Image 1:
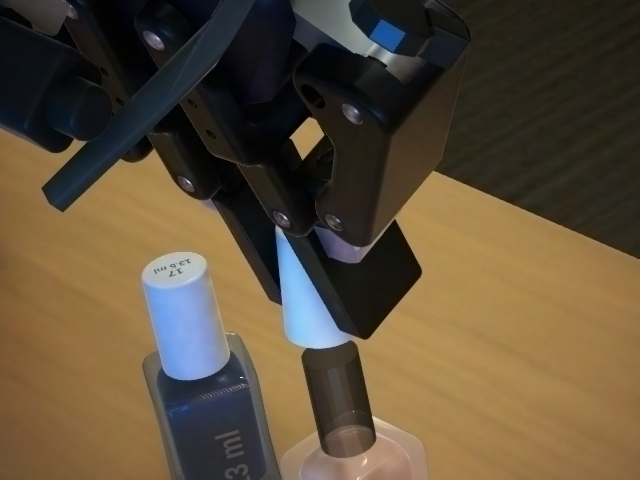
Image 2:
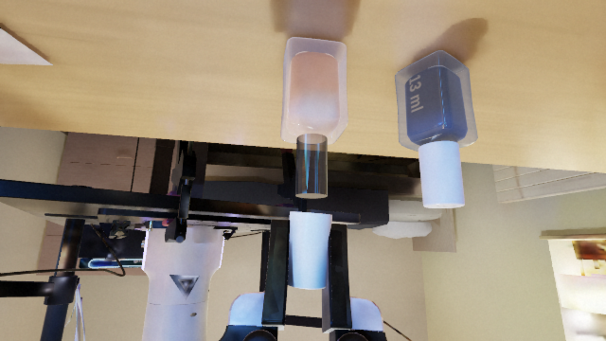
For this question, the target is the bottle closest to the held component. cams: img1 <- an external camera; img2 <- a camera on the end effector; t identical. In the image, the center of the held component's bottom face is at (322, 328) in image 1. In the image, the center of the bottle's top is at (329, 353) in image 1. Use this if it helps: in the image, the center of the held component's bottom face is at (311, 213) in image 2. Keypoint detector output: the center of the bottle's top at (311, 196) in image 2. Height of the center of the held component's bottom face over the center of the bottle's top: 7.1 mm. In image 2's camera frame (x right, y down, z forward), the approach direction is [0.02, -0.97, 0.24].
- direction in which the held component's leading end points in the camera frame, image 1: [0.09, 0.87, 0.49]
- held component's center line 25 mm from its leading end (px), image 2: (306, 278)
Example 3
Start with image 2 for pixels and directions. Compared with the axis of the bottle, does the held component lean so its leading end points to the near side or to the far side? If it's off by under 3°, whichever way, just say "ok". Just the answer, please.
near side
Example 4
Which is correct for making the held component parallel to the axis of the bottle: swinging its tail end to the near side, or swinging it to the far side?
near side
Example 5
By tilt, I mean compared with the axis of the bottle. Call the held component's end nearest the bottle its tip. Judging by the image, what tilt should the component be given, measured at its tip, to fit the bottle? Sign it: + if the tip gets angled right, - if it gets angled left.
-3°
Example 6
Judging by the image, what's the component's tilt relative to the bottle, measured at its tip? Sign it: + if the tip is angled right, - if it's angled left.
3°
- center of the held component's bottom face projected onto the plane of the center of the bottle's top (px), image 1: (328, 354)
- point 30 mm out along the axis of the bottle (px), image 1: (305, 242)
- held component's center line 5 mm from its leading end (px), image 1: (320, 310)
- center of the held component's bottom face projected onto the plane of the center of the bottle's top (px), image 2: (311, 195)
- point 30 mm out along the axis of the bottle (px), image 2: (310, 273)
